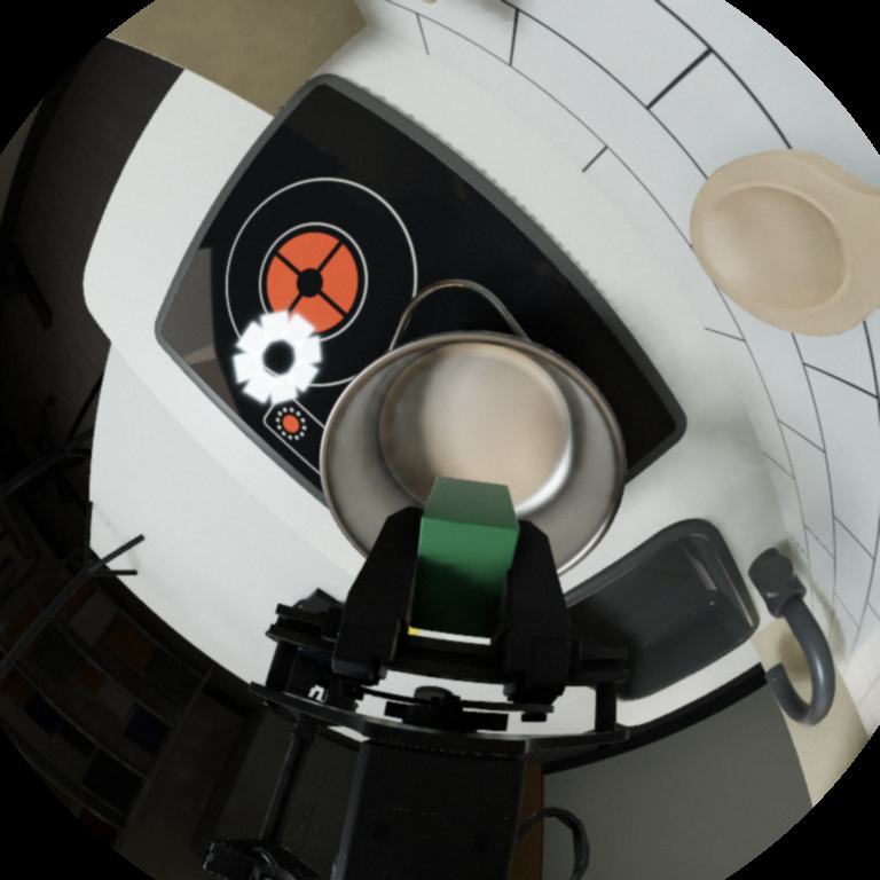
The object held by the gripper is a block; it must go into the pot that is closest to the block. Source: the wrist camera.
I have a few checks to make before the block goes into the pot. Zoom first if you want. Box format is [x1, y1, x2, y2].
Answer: [190, 190, 710, 710]
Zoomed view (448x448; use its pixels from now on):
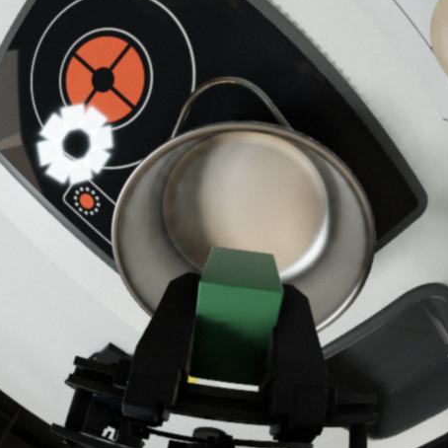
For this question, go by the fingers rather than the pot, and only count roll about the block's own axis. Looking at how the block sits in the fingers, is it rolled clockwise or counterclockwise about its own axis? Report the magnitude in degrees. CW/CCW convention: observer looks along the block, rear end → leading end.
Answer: 0 degrees
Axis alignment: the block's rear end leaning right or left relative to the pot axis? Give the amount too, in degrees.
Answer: Right, 1 degree
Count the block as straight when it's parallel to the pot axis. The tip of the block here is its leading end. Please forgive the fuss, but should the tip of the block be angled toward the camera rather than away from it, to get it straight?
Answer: Yes
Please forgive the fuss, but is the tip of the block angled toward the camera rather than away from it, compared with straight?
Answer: No
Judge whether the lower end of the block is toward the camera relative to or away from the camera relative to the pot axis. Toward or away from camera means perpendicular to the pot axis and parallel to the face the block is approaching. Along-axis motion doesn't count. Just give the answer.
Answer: Away
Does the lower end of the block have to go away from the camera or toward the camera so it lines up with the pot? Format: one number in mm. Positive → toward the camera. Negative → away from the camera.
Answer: 8.4
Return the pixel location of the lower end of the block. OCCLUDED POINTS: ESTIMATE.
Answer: (236, 291)
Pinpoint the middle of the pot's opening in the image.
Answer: (241, 262)
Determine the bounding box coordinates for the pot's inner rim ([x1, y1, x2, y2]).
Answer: [116, 129, 369, 349]
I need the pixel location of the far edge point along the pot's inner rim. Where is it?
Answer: (232, 348)
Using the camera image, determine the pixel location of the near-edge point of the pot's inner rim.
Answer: (251, 129)
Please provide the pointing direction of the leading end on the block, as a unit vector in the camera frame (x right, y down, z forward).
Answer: [0.10, -0.18, 0.98]
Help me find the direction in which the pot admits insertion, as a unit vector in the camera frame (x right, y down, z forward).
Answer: [0.12, -0.42, 0.90]
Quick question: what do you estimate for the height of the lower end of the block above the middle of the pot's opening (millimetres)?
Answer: 10.2 mm
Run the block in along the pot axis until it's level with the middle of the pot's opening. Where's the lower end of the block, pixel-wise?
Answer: (238, 277)
